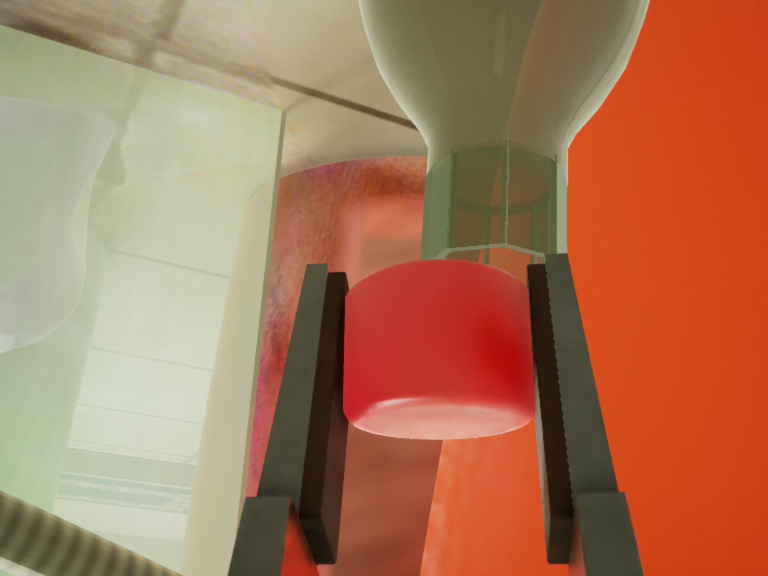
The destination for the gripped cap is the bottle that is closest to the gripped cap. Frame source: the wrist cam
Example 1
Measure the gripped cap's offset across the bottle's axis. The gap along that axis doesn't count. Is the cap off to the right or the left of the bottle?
It's off to the left.

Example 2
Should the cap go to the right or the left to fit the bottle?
It should go to the right.

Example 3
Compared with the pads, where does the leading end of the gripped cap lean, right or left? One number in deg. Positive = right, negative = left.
0

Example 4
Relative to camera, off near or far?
Near

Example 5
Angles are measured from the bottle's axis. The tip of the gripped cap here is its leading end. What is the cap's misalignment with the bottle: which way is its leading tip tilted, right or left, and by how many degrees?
Left, 4 degrees

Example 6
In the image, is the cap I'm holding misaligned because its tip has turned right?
No

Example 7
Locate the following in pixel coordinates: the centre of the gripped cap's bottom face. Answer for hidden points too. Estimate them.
(437, 291)

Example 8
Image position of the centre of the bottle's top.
(493, 274)

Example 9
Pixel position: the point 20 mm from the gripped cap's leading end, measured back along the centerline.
(439, 406)

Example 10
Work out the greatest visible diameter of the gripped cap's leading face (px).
179 px

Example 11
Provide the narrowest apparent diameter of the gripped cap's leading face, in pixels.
66 px

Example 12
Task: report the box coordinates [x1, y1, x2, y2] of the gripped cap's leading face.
[348, 255, 527, 321]

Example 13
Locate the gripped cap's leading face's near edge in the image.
(436, 255)

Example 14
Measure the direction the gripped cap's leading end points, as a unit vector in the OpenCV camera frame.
[0.01, -0.93, 0.37]

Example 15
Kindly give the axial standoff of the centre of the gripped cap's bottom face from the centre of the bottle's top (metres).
0.006 m

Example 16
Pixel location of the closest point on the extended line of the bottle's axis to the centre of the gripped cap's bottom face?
(492, 304)

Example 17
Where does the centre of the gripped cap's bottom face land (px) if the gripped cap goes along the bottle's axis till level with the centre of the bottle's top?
(439, 260)
